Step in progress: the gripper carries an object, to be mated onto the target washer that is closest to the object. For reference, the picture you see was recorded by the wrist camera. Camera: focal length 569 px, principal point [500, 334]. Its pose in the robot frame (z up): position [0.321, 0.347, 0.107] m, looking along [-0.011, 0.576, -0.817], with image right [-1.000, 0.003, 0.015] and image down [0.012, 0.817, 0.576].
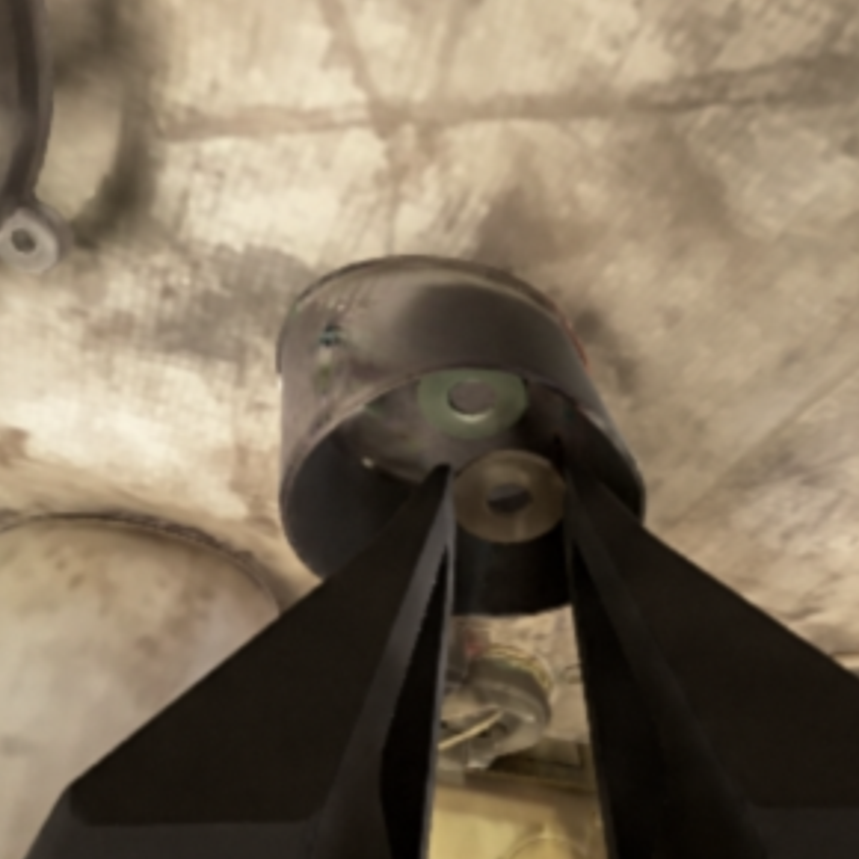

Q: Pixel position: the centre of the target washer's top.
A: [473, 399]
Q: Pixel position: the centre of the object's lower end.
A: [508, 494]
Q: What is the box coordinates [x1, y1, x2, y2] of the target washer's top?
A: [417, 354, 528, 439]
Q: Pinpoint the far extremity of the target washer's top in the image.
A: [473, 439]
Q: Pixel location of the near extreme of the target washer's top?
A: [472, 354]
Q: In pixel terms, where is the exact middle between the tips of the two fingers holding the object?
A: [508, 487]
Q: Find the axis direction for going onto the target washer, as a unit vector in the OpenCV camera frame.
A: [-0.02, -0.58, 0.82]
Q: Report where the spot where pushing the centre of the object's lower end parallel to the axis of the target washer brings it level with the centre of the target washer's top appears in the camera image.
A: [505, 405]
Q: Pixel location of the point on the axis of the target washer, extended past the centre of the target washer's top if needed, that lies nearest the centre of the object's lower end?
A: [469, 488]
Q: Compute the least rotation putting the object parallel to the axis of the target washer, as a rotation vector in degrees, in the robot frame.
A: [-6, 0, 0]
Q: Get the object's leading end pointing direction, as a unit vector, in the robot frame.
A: [0.00, 0.10, -0.99]
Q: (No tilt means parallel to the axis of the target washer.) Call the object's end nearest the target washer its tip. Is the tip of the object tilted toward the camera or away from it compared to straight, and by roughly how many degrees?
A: Away from the camera, 6°
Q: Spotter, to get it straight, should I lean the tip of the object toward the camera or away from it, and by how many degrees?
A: Toward the camera, 6°
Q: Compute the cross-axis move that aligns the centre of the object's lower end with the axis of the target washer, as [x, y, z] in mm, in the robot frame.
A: [7.7, -2.1, 0.0]
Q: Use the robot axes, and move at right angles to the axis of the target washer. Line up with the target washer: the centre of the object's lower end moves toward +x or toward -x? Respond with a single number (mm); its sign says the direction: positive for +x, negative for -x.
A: 8
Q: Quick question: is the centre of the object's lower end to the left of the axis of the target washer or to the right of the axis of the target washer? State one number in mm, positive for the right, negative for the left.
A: 8
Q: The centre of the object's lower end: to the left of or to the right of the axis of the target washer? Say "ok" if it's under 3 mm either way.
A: right
